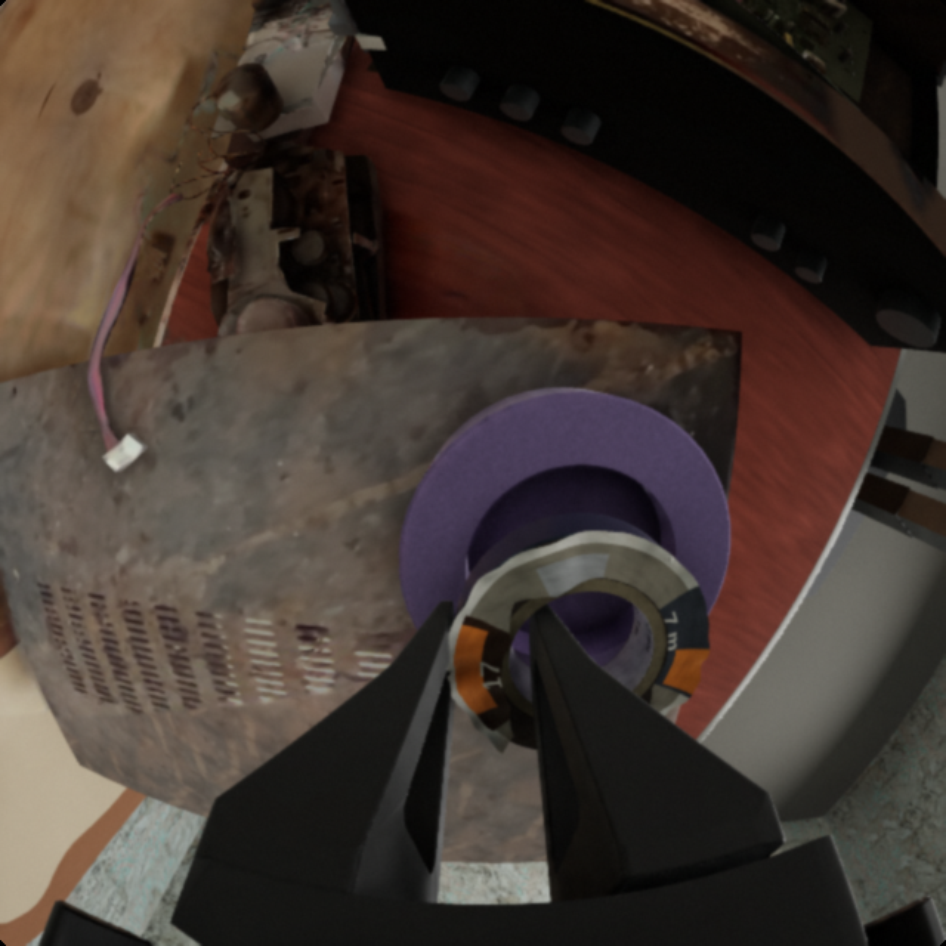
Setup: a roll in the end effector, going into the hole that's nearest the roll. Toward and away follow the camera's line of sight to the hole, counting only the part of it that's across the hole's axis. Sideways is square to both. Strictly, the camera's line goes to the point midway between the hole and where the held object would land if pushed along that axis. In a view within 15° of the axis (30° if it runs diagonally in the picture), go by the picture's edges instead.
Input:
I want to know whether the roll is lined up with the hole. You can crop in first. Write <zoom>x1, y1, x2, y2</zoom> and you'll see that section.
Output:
<zoom>270, 340, 670, 740</zoom>
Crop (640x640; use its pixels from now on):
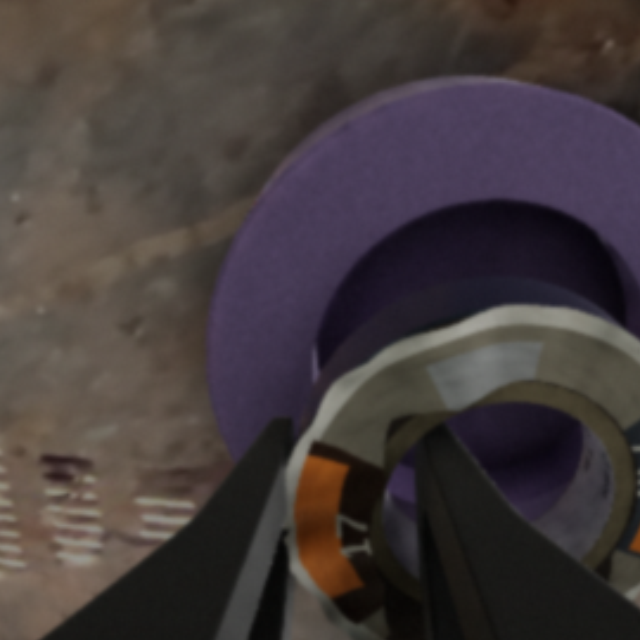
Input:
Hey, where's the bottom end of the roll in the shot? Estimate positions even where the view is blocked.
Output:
(483, 453)
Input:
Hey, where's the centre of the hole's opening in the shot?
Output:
(487, 370)
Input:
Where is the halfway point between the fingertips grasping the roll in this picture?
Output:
(355, 445)
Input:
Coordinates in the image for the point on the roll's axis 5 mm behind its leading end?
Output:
(487, 468)
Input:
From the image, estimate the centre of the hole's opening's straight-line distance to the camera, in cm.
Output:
13.4 cm
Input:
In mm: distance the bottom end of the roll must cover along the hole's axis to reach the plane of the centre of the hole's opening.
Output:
16 mm
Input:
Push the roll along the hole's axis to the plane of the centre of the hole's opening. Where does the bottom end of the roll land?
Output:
(469, 409)
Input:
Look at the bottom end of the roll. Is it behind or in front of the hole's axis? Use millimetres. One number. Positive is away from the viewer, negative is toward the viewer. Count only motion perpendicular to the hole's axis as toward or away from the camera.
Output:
6
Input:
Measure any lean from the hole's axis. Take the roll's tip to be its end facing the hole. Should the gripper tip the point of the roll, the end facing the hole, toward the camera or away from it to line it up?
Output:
Toward the camera
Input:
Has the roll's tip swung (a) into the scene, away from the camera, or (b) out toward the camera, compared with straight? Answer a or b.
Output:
a
